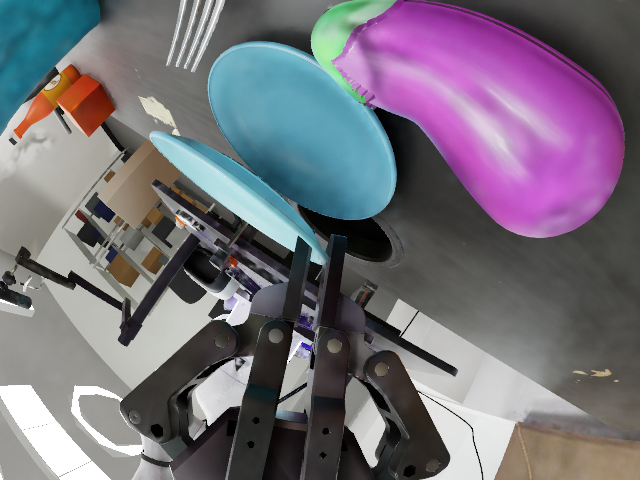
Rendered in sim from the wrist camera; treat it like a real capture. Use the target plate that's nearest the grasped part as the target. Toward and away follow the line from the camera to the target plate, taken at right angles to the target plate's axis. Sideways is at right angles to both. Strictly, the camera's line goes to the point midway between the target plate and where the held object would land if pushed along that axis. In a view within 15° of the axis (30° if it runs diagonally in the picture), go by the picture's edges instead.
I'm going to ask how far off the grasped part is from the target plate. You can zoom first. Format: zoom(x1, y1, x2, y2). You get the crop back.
zoom(160, 0, 480, 320)
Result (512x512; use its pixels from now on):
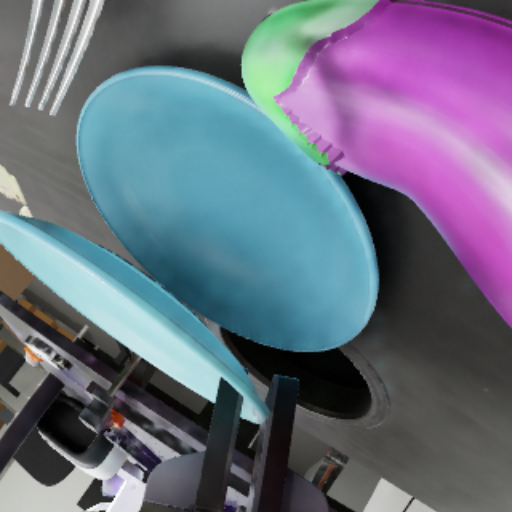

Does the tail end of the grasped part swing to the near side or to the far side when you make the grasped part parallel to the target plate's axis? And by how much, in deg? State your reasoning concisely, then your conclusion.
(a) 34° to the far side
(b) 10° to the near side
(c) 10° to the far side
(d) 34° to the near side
If it were straight, the grasped part would be seen about 70° from end-on
It's seen about 80° from end-on
Its tail end leans 80 - 70 = 10° to the far side, so its leading end points to the near side
So: b

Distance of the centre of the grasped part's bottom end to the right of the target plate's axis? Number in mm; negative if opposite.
-1.0

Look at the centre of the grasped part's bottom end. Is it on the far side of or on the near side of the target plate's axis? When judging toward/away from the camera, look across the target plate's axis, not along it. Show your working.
Leading end at [142, 295], target plate at [204, 231]
Gap along the axis ≈ 20.1 mm
Pushed straight in, it lands at [184, 248]
Its miss has a component of 26.1 px to the far side
Scale that way ≈ 1.67 px/mm
Offset = 26.1 / 1.67 = 15.6 mm
So: Far side
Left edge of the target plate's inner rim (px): [81, 126]
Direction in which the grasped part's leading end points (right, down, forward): [0.54, -0.82, 0.16]
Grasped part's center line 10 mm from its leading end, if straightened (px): [121, 320]
